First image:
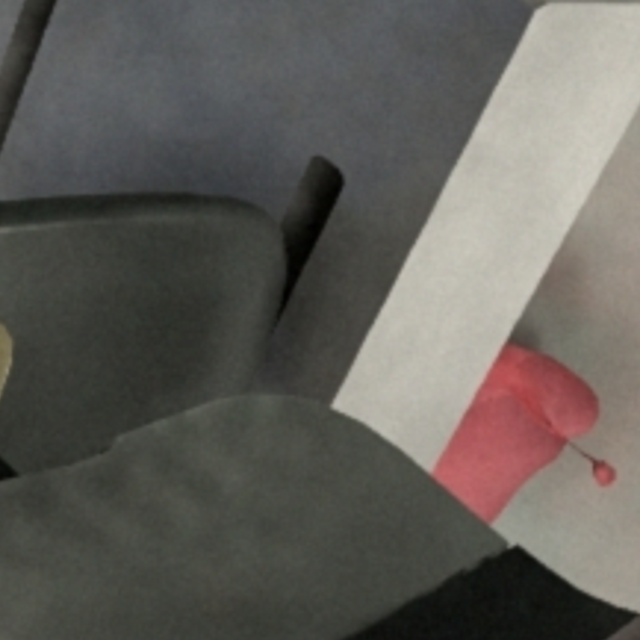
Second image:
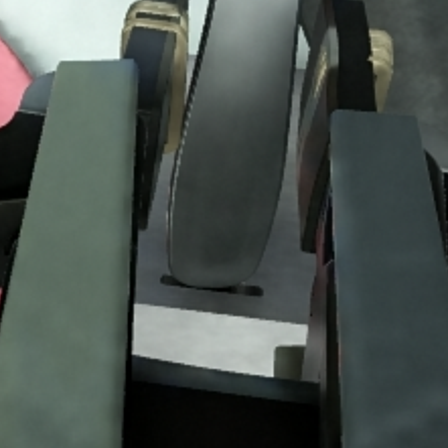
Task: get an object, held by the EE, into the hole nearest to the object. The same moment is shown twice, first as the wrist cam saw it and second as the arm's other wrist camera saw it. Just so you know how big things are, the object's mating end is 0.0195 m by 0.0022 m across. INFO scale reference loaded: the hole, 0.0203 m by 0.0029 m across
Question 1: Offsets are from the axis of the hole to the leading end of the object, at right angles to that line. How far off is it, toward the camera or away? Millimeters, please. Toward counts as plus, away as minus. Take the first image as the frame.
+1 mm
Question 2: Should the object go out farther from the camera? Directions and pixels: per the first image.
Yes
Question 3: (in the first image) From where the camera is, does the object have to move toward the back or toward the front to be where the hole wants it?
back
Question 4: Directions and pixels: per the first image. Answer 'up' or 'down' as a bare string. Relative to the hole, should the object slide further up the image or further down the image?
up
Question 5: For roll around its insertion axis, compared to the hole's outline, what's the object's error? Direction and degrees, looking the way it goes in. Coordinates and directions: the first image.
Counterclockwise 9°
